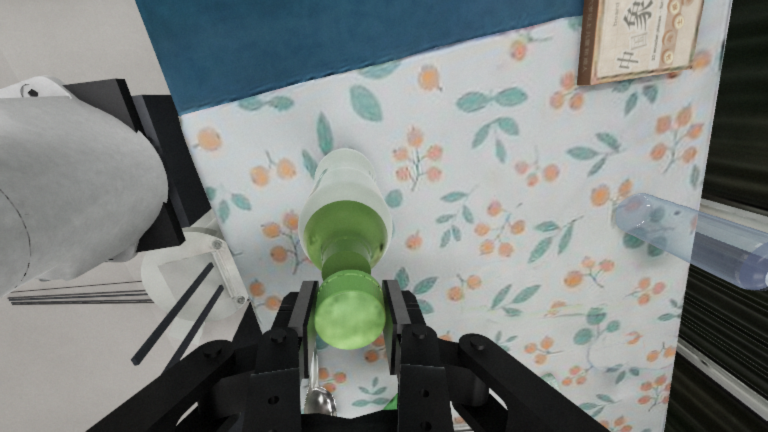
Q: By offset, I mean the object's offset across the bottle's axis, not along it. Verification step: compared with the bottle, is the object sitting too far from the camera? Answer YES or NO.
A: YES

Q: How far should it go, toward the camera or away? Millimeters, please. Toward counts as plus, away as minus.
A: +2.3 mm

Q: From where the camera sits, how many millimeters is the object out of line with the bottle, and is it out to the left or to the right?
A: 1.6 mm, to the right

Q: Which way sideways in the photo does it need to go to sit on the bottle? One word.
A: left
